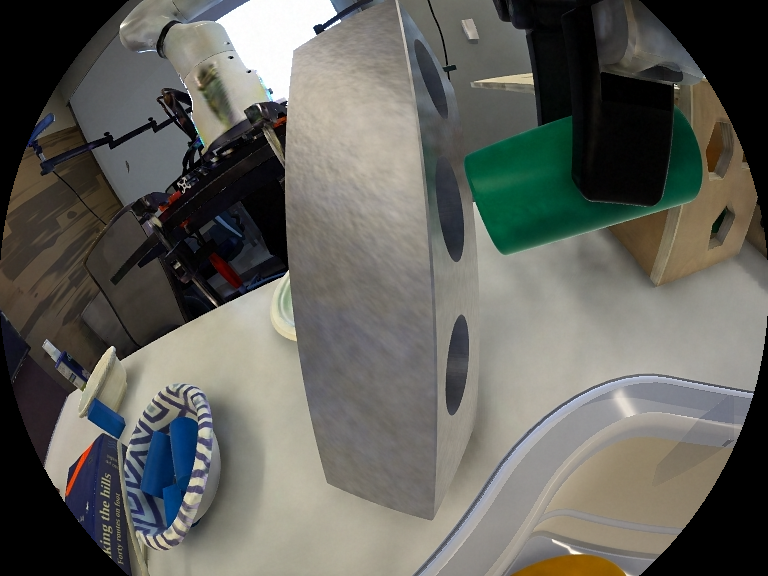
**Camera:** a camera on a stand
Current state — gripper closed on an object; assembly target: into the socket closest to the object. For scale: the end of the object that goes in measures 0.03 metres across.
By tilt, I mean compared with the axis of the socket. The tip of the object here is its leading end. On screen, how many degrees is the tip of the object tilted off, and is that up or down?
14°, down

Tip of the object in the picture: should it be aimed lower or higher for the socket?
higher

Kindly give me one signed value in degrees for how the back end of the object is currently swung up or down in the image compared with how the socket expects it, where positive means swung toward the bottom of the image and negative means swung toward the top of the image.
-14°

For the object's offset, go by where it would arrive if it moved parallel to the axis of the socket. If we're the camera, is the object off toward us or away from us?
toward us

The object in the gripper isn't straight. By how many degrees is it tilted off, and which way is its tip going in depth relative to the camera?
4°, tip away from the camera

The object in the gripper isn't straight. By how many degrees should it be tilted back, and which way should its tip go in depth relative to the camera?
4°, tip toward the camera
